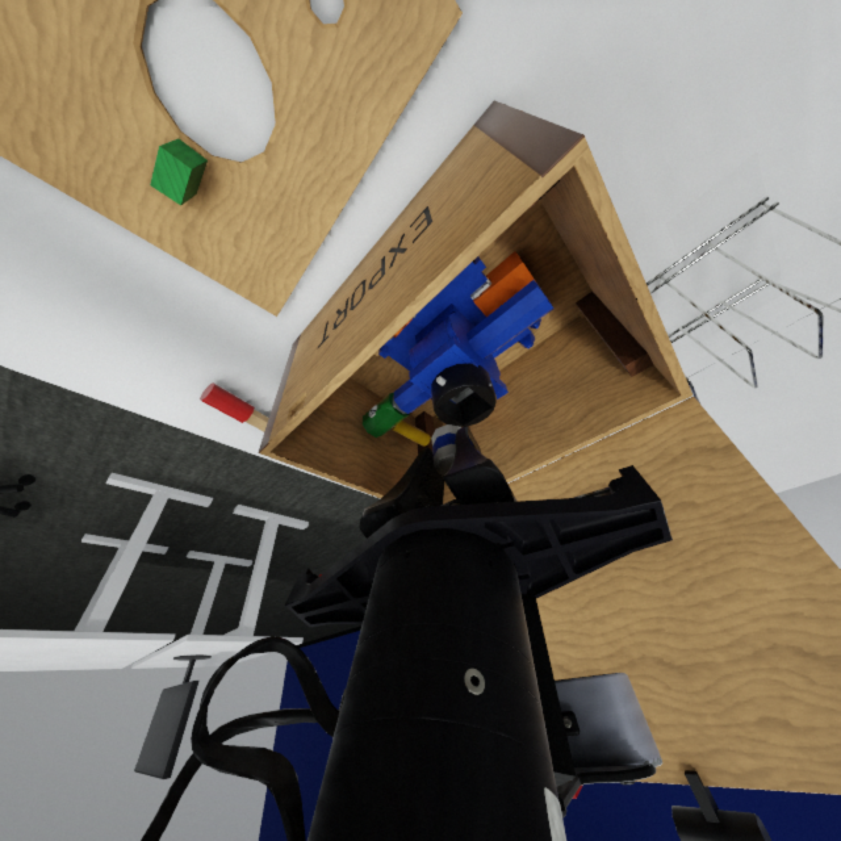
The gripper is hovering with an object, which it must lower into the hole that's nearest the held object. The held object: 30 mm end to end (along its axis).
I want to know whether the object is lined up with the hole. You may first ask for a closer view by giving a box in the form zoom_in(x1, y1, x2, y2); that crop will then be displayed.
zoom_in(330, 360, 510, 540)
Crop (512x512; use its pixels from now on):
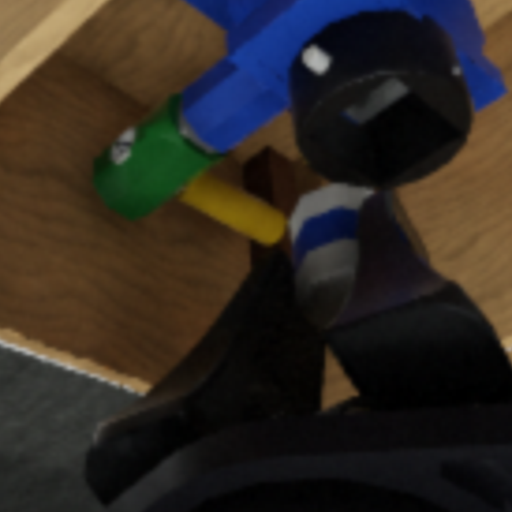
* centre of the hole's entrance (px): (386, 135)
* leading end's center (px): (337, 211)
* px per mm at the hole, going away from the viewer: 2.6
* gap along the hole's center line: 18.2 mm
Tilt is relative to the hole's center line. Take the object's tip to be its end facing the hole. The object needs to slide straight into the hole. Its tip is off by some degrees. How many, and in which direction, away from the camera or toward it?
7 degrees, away from the camera.
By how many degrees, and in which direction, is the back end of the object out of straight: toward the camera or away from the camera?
7°, toward the camera
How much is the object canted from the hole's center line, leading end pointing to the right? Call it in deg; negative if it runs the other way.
+1
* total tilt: 7°
